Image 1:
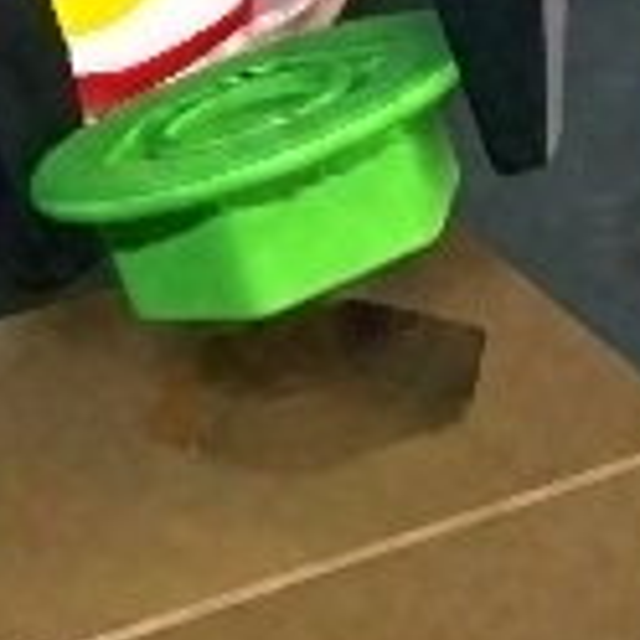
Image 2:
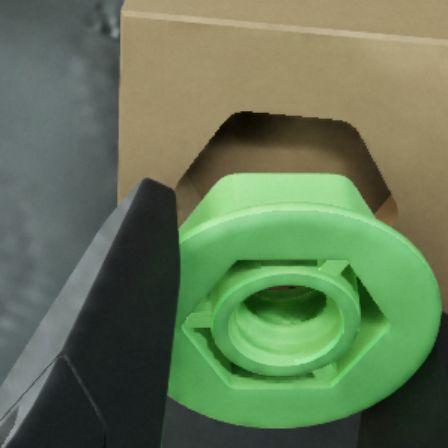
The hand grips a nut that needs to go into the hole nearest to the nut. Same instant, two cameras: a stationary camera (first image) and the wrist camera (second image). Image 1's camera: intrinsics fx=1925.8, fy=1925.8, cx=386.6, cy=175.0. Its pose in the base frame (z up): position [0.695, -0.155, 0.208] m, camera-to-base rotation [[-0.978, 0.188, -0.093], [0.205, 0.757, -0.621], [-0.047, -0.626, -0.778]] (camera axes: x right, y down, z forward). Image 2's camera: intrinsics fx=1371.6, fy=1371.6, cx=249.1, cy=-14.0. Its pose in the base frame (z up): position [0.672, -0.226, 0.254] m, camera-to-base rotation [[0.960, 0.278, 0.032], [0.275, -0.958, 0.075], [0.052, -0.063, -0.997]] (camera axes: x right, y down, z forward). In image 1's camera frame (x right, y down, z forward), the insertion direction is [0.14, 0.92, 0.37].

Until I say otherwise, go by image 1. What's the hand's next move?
Tilt the nut's tail end 10° to the right and 6° toward the viewer, pivoting on its leading end. Move the nut 1.6 mm away from the viewer. Then slide it straight in.
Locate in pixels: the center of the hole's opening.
(319, 380)
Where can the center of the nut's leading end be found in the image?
(302, 247)
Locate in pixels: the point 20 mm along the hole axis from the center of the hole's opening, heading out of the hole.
(277, 146)
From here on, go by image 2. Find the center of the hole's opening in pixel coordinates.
(285, 203)
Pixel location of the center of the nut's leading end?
(279, 249)
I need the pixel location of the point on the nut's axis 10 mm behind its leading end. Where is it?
(285, 313)
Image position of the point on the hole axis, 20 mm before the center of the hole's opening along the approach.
(273, 302)
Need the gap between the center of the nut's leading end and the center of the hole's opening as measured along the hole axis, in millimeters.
12.2 mm
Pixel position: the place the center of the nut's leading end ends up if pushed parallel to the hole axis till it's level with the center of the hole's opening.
(286, 191)
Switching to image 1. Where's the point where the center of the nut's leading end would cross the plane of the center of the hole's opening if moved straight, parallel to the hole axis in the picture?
(326, 389)
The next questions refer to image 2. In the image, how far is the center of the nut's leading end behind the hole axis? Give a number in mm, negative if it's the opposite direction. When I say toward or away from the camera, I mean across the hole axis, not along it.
-1.7
